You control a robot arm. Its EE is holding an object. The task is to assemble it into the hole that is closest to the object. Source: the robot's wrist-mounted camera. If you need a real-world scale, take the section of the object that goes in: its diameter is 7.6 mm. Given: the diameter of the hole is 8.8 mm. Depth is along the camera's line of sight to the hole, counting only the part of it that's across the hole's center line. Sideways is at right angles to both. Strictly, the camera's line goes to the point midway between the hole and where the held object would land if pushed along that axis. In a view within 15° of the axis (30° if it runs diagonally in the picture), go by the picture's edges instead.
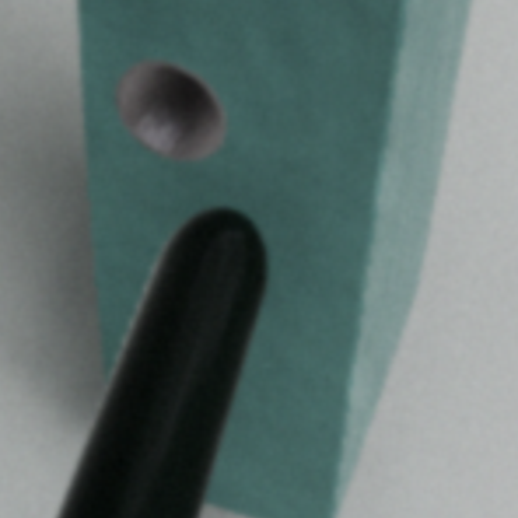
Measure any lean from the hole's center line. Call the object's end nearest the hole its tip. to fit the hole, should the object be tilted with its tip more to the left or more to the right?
right
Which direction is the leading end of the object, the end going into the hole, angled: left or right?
left
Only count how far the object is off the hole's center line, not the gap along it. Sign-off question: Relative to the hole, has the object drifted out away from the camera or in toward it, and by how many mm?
In toward the camera, 5.1 mm
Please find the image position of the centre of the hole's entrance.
(170, 112)
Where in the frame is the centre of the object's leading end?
(231, 219)
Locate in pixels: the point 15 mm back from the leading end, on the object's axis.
(174, 382)
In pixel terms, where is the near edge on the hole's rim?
(191, 76)
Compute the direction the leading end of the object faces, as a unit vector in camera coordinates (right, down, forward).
[0.13, -0.60, 0.79]
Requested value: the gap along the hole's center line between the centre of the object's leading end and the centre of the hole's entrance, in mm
11.3
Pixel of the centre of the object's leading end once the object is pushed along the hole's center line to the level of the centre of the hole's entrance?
(283, 127)
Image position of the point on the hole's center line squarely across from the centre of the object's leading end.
(109, 198)
